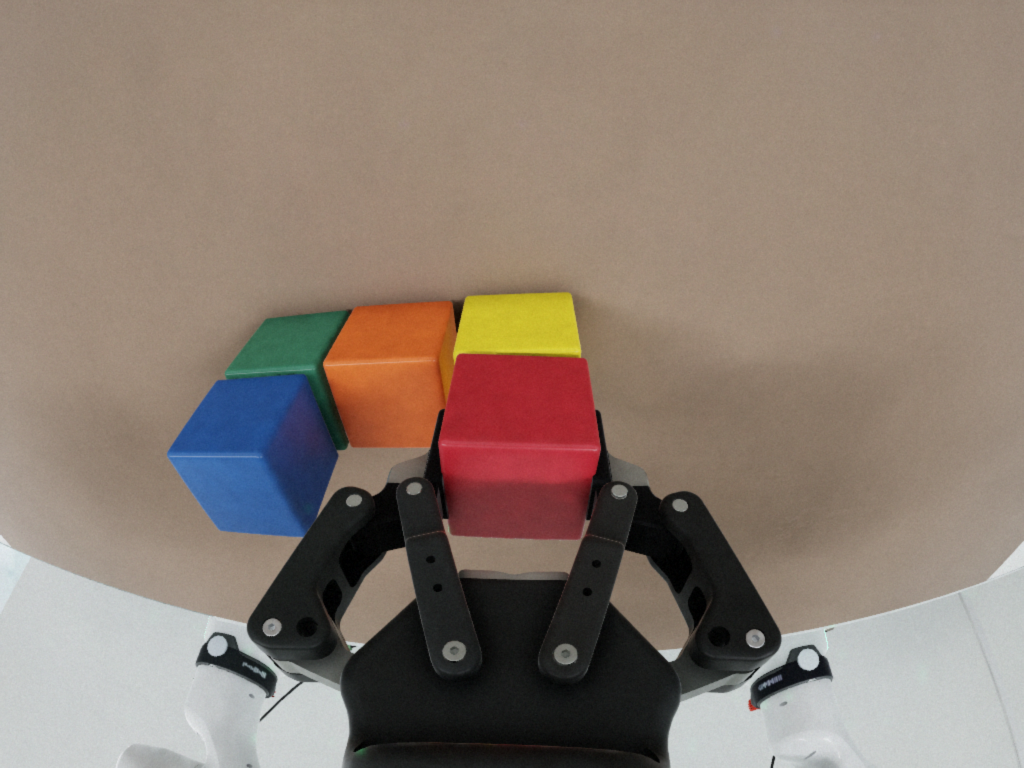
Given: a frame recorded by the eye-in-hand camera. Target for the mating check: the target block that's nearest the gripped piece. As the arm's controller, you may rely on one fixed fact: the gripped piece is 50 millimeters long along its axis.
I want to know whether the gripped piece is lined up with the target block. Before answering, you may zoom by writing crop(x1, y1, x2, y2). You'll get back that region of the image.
crop(390, 240, 670, 520)
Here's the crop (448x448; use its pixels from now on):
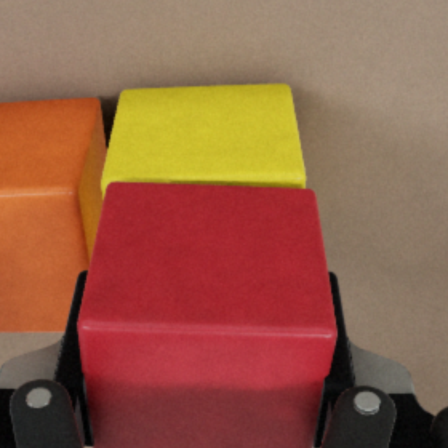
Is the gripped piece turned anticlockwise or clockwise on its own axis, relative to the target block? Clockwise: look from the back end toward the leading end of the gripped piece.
clockwise
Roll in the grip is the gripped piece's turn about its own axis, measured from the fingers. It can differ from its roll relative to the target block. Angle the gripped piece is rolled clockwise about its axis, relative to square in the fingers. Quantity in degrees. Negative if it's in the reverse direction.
1.7
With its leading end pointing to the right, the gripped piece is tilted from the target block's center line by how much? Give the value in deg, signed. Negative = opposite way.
0.5
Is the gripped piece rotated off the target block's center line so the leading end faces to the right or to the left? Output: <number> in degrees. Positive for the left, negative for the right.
-0.5
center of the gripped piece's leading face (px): (208, 262)
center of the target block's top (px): (207, 258)
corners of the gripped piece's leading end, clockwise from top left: (107, 177), (316, 185), (294, 334), (115, 328)
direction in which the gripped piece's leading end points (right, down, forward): [0.03, -0.60, 0.80]
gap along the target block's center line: 1.8 mm
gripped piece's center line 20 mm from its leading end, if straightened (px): (207, 316)
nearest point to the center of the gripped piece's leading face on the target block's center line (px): (207, 263)
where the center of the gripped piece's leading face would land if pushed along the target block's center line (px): (208, 257)
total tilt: 0.5 deg
